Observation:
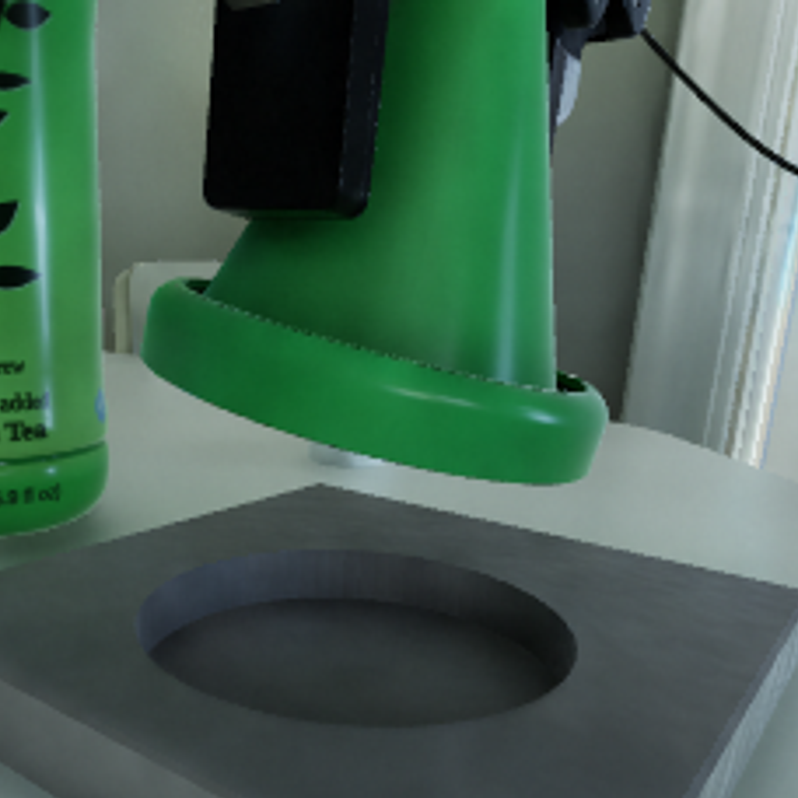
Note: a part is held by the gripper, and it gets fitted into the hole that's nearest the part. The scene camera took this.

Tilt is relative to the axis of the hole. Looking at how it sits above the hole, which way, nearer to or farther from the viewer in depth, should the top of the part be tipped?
Away from the viewer
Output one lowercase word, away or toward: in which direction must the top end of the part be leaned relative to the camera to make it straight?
away
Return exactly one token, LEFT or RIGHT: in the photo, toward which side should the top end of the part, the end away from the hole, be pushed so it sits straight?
LEFT
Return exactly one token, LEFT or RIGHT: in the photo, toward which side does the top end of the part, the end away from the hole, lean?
RIGHT
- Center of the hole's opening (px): (353, 616)
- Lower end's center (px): (364, 404)
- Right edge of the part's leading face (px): (582, 461)
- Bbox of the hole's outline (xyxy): [135, 549, 576, 726]
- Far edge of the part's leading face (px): (367, 374)
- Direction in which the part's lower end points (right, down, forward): [-0.24, 0.92, 0.29]
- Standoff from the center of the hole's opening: 35.2 mm
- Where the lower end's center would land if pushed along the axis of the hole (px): (352, 615)
